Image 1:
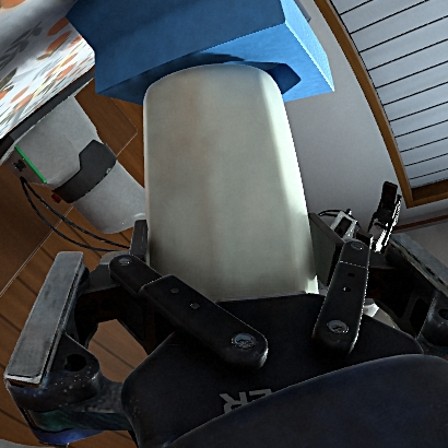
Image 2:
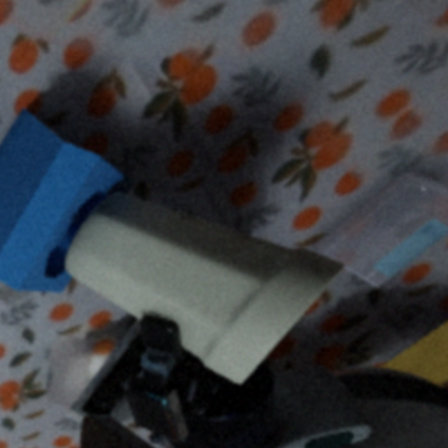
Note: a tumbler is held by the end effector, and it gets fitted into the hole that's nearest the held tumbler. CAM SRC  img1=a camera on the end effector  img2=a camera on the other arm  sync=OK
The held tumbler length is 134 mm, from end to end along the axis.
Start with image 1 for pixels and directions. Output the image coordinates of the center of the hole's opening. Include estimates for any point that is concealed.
[235, 88]

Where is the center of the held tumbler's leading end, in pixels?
[208, 88]

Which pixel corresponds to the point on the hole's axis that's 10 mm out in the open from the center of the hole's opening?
[237, 105]

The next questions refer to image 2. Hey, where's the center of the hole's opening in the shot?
[75, 236]

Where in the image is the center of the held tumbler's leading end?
[91, 232]

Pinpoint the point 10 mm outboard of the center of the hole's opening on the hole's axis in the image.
[88, 242]

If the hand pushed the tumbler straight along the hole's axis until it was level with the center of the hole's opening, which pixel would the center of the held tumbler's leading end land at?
[87, 231]

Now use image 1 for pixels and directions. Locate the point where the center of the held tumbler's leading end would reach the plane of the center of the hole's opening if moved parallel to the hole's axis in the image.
[208, 83]

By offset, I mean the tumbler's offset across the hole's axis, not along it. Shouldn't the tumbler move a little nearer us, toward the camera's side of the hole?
No

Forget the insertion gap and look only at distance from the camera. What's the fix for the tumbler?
Move it away from the camera.

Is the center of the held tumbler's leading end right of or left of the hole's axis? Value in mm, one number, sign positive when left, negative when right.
+14

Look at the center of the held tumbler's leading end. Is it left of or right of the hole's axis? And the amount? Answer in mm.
left, 14 mm

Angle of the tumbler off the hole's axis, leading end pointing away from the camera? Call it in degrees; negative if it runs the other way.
0

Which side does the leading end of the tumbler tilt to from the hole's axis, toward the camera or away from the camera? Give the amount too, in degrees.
0°

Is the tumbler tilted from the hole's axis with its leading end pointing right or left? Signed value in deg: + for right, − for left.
0

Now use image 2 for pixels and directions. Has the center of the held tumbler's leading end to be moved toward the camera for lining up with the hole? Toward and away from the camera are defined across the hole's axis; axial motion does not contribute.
yes
